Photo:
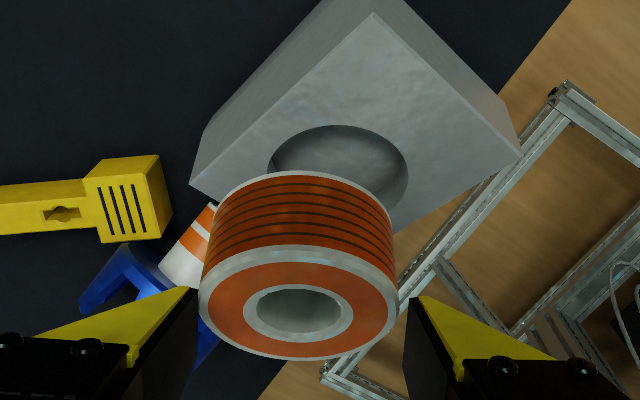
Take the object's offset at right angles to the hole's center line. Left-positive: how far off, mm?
9 mm
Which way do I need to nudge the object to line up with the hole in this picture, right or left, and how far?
Right, 9 mm
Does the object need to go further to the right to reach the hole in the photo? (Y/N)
Y
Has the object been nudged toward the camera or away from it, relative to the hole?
Toward it
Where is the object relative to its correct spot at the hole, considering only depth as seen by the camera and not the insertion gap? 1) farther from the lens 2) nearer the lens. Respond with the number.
2
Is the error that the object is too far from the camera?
No
